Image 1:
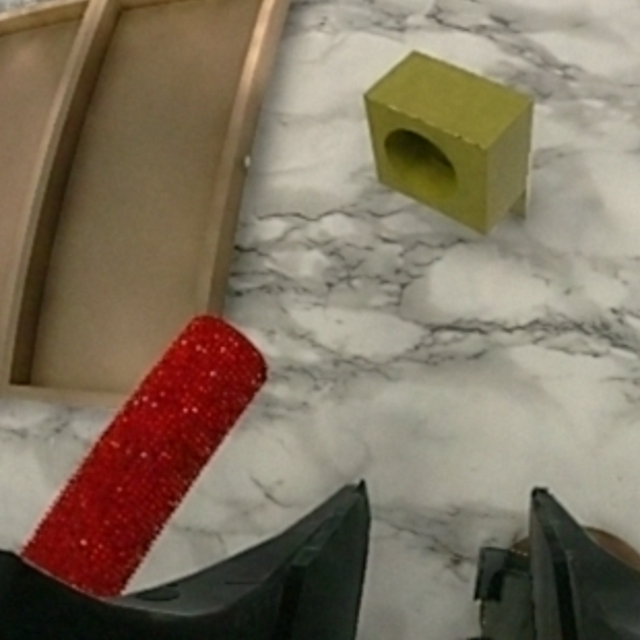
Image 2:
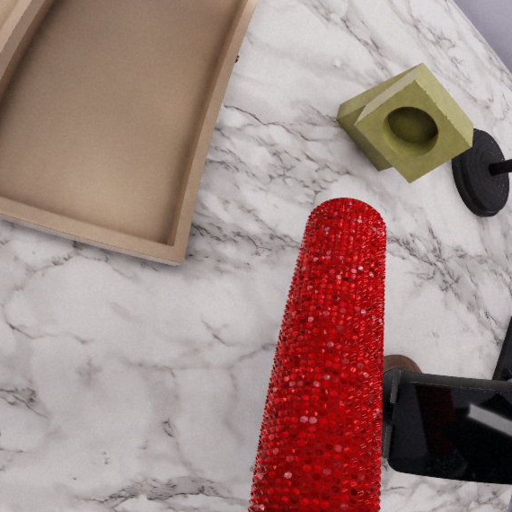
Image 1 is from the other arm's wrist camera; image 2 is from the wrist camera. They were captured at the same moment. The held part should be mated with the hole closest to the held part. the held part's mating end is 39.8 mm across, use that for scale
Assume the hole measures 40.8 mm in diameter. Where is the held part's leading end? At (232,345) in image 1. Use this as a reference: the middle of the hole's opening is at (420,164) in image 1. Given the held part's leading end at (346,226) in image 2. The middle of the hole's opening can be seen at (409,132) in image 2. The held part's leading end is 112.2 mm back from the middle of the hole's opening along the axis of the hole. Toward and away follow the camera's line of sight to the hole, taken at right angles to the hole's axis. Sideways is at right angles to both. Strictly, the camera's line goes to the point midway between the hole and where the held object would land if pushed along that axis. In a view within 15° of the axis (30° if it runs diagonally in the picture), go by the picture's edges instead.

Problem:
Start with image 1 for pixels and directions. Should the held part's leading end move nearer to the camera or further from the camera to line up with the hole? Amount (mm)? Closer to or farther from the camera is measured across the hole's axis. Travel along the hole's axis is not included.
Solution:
11.6 mm nearer
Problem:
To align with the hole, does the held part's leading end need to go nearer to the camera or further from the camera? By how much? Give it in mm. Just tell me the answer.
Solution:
11.6 mm nearer
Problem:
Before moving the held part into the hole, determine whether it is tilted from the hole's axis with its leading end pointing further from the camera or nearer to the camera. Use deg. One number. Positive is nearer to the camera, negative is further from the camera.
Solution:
-10
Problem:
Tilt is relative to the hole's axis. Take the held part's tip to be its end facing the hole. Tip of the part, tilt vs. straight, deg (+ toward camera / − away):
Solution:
-10°
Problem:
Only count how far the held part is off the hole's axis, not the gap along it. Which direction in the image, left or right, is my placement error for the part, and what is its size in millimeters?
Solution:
Left, 8.9 mm
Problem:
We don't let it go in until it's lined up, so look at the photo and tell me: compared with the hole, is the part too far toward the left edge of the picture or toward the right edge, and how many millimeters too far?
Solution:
Toward the left edge, 8.9 mm
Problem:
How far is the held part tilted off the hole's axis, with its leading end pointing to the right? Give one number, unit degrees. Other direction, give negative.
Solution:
-1
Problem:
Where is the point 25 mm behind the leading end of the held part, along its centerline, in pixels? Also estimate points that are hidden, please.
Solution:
(195,393)
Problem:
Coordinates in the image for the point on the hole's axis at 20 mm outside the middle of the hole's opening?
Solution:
(393,193)
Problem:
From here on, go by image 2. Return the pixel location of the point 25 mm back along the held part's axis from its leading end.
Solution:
(341,263)
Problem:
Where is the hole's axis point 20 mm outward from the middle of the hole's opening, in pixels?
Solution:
(404,146)
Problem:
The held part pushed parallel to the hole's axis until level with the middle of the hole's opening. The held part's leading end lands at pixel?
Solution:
(391,122)
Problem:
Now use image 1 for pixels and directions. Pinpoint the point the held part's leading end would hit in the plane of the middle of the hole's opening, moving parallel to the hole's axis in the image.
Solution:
(397,160)
